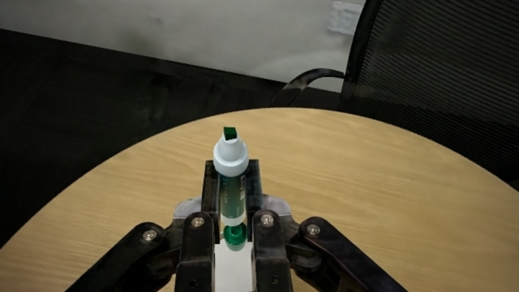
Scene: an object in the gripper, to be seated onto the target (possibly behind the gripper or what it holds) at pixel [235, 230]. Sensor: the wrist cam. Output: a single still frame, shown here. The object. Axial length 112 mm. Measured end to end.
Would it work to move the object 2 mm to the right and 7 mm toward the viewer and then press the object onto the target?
No. Tilt the object's tail end 3 degrees away from the viewer, pivoting on its leading end. Then make that move, and push it straight on.
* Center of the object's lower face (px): [232, 213]
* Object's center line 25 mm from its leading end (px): [232, 201]
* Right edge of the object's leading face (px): [245, 213]
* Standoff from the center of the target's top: 14 mm
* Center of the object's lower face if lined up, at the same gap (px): [235, 223]
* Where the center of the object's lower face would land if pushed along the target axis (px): [232, 221]
